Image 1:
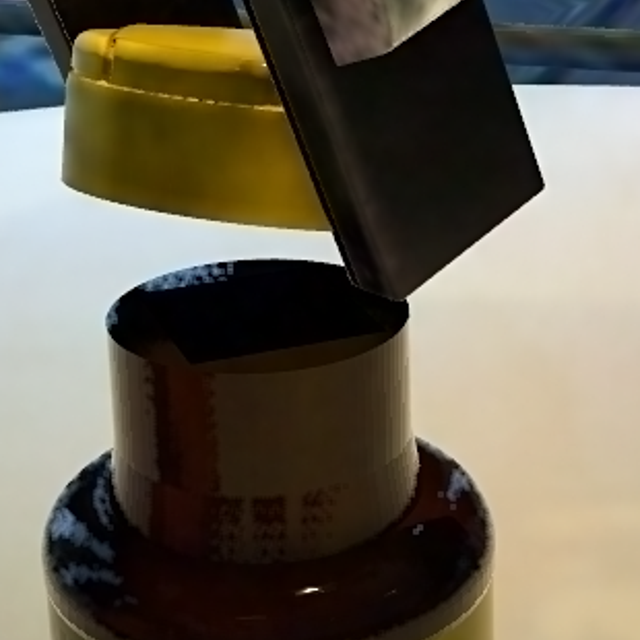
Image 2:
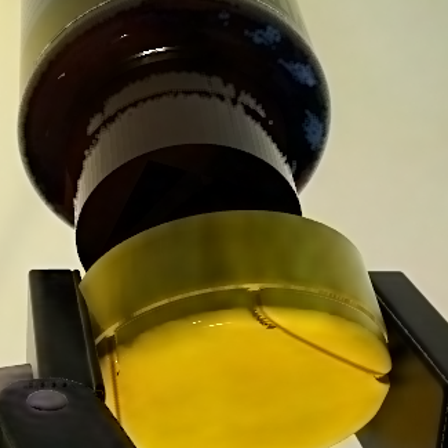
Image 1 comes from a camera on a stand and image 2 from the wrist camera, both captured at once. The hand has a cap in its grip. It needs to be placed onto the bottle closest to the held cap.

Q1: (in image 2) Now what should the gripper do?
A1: Swing the cap's back end 14 degrees closer to the camera, pivoting on its leading end. Move the cap 2.7 mm left and 2.1 mm closer to the camera. Then guide it straight on.
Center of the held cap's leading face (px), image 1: (245, 196)
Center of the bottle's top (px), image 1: (257, 311)
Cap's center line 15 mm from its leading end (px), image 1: (261, 56)
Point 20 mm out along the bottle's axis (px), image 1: (248, 130)
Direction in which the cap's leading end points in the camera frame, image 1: [-0.11, 0.99, 0.08]
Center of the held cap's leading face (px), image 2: (218, 299)
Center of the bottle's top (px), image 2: (187, 235)
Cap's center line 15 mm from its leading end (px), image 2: (234, 396)
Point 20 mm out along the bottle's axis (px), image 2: (202, 333)
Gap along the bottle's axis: 11.8 mm
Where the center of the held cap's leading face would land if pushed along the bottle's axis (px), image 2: (208, 243)
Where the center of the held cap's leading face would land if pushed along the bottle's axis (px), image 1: (250, 300)

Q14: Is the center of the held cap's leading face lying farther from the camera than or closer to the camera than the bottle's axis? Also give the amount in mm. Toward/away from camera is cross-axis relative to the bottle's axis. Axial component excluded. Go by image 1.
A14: Farther, 3.4 mm

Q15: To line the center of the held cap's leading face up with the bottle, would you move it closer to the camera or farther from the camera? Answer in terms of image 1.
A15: Closer
